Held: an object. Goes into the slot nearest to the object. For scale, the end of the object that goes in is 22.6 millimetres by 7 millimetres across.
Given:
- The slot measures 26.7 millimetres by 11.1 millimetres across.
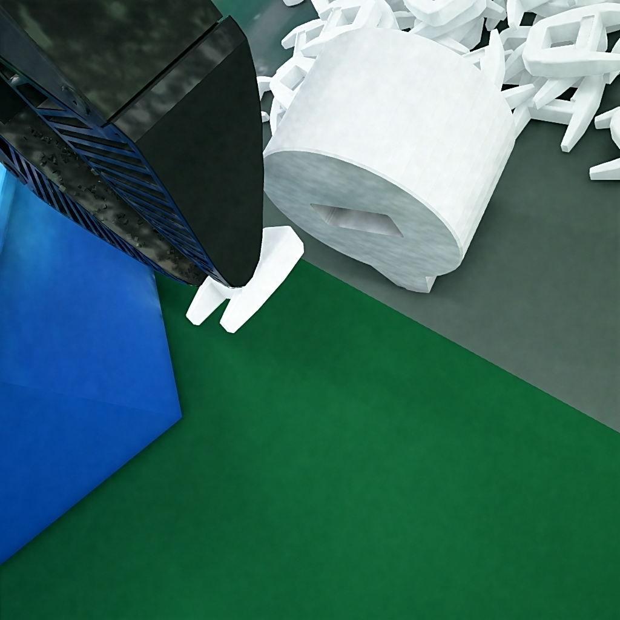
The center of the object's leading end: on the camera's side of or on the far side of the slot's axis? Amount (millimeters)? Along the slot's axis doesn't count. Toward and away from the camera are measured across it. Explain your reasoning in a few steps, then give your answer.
Leading end at (285, 235), slot at (355, 220)
Gap along the axis ≈ 15.4 mm
Pushed straight in, it lands at (311, 185)
Its miss has a component of 10.4 px towards the camera
Scale that way ≈ 1.48 px/mm
Offset = 10.4 / 1.48 = 7.0 mm
Answer: Camera's side, 7.0 mm

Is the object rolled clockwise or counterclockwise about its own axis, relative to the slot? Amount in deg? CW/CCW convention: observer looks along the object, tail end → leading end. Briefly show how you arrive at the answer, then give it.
Across its leading end, its midline runs from (277, 225) to (292, 246)
Matched to the slot, that would run from (279, 225) to (290, 245)
So it's rolled about 18° counterclockwise
Answer: Counterclockwise, 18°

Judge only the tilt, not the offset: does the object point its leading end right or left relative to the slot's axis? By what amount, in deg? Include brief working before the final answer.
Leading end at (285, 235)
20 mm back along its center line: (232, 290)
If it were straight, that would be at (248, 304)
The difference has a component of 19.9 px left
At about 4.15 px/mm, that's 19.9 / 4.15 = 4.8 mm
Its tail end leans asin(4.8 / 20) = 14° that way, so its leading end points right
Answer: Right, 14°

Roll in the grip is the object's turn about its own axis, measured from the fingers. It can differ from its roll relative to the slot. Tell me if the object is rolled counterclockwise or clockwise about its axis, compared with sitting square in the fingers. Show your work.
Across its leading end, its midline runs from (277, 225) to (292, 246)
Square in the fingers, that would run from (276, 225) to (293, 246)
So it's rolled about 2° clockwise
Answer: Clockwise

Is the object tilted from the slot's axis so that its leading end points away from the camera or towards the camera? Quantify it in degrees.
Away, 8°

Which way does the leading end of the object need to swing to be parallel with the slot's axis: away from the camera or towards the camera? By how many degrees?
Towards, 8°

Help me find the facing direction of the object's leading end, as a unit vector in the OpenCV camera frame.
[0.62, -0.70, 0.36]

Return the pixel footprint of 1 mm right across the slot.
3.7
